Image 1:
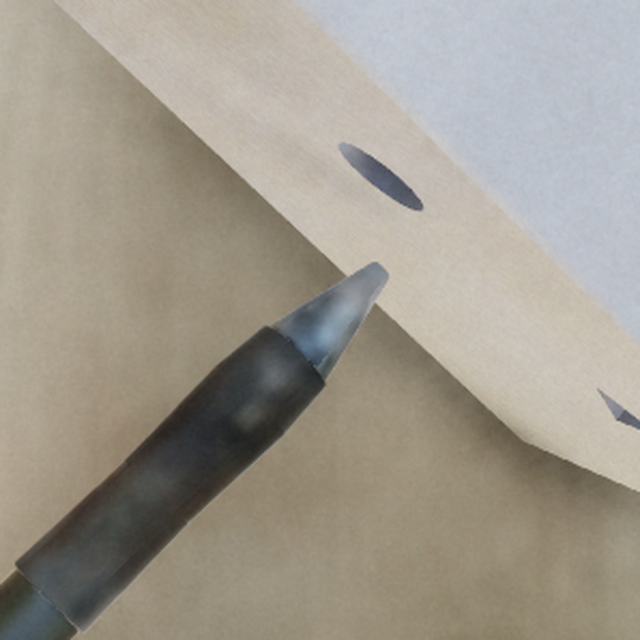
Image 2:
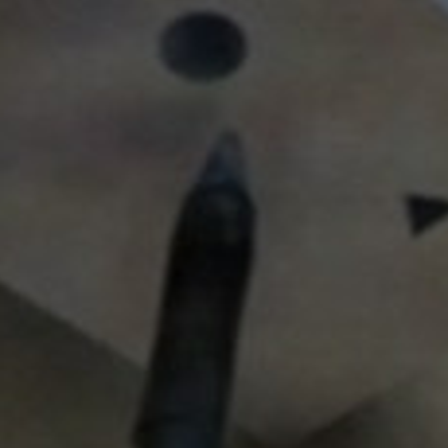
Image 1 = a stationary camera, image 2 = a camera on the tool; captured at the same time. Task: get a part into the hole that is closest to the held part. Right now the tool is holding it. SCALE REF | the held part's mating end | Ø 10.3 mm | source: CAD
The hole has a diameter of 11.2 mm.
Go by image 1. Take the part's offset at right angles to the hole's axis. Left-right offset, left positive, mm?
-6 mm
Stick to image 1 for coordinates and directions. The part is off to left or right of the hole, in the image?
Right
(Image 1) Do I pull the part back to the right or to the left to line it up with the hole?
left
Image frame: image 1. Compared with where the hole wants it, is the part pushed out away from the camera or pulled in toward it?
Pushed out
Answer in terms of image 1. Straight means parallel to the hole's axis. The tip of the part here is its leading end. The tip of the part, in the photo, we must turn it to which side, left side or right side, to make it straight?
left
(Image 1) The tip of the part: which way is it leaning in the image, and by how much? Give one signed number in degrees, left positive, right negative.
-6°
